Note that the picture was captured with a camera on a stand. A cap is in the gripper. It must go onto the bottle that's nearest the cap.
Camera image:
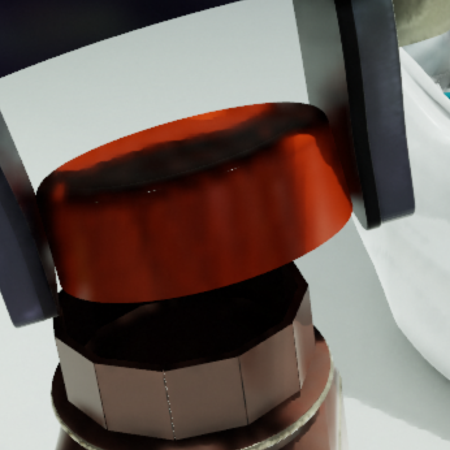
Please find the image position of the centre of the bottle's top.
(175, 292)

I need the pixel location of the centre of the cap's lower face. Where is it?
(202, 238)

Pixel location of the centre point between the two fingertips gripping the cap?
(204, 251)

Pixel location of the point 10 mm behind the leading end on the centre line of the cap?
(184, 174)

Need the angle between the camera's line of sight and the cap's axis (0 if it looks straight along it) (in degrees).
72°

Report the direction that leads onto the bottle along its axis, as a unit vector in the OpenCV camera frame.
[0.18, 0.94, 0.30]

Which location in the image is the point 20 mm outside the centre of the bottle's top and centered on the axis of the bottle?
(154, 167)

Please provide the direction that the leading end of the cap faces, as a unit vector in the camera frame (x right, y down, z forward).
[0.28, 0.95, 0.15]

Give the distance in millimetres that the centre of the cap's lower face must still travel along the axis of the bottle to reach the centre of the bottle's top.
6.6 mm

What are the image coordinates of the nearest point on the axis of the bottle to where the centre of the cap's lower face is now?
(168, 252)

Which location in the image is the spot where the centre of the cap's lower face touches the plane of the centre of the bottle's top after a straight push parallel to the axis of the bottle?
(208, 277)

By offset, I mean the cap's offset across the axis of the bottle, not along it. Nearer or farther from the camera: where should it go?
nearer

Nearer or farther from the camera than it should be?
farther

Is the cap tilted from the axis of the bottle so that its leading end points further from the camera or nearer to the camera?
Nearer

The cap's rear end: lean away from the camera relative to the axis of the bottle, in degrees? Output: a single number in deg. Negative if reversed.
9

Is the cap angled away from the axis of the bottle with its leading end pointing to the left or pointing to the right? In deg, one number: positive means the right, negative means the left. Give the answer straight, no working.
6

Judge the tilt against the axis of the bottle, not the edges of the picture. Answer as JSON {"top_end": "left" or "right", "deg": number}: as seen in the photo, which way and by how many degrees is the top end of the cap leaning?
{"top_end": "left", "deg": 6}

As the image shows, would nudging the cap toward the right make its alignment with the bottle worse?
Yes
